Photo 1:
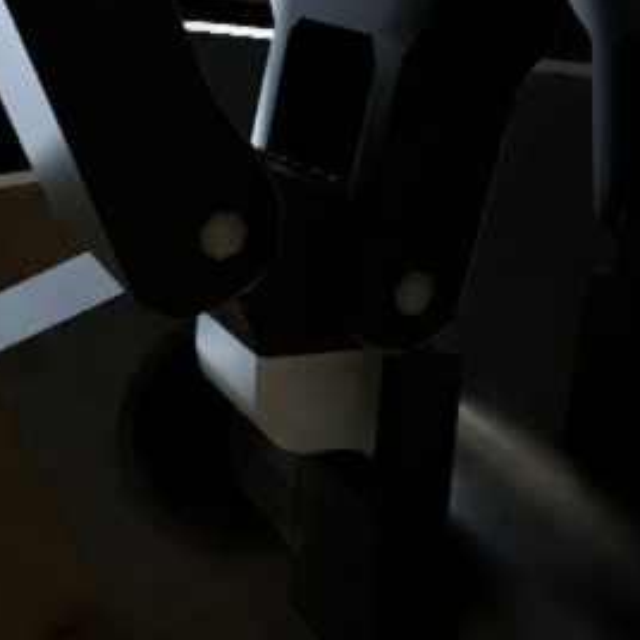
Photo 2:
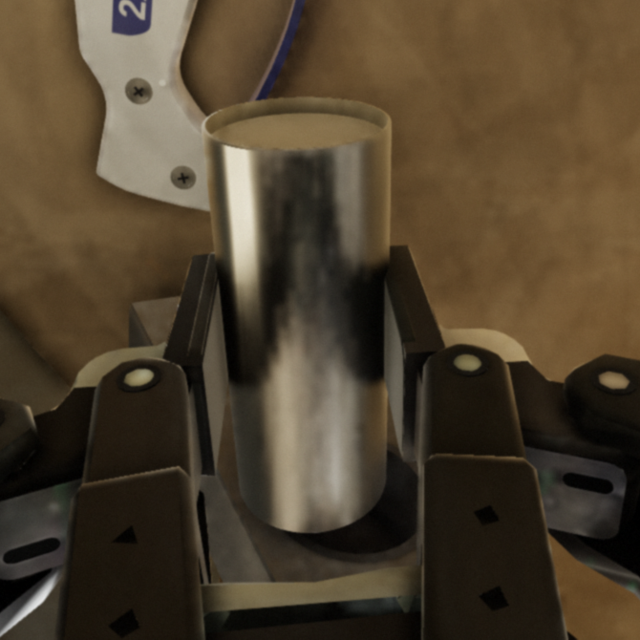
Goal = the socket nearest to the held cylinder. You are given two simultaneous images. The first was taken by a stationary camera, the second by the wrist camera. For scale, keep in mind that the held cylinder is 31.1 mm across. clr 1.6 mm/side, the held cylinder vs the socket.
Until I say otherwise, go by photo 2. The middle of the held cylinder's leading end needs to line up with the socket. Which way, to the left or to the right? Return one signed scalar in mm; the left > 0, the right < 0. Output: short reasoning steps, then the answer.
Leading end at [313, 476], socket at [351, 490]
Gap along the axis ≈ 7.5 mm
Pushed straight in, it lands at [308, 501]
Its miss has a component of 40.0 px to the left
Scale that way ≈ 4.53 px/mm
Offset = 40.0 / 4.53 = 8.8 mm
Answer: -8.8

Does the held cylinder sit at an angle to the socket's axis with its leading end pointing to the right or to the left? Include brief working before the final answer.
Leading end at [313, 476]
50 mm back along its center line: [303, 268]
If it were straight, that would be at [346, 271]
The difference has a component of 42.8 px to the left
At about 5.49 px/mm, that's 42.8 / 5.49 = 7.8 mm
Its rear end leans asin(7.8 / 50) = 9° that way, so its leading end points to the right
Answer: right

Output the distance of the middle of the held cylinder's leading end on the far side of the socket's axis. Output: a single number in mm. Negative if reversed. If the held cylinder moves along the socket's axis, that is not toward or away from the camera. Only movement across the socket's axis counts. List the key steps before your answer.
Photo 2: leading end at [313, 476], socket at [351, 490]
Photo 1: leading end at [333, 422], socket at [250, 430]
Let g be the gap along the axis, d the offset away from photo 2's camera, and s the offset to the right in photo 2
s ≈ -8.8 mm
In photo 2 it looks 1.2 mm out along the axis: 0.72 g + 0.7 d + 0.03 s = 1.2
In photo 1 it looks 10.3 mm across the axis (right is positive): -0.67 d - 0.74 s = 10.3
Solving: g = 7.5 mm, d = -5.7 mm
Answer: -5.7
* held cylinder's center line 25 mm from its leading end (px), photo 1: [426, 503]
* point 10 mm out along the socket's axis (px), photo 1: [268, 459]
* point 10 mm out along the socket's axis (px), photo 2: [358, 457]
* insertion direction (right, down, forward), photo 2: [-0.15, 0.88, 0.45]
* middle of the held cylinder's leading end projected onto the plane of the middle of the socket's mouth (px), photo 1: [317, 402]

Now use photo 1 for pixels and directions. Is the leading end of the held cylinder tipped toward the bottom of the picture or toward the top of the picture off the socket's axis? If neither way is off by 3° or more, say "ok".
ok
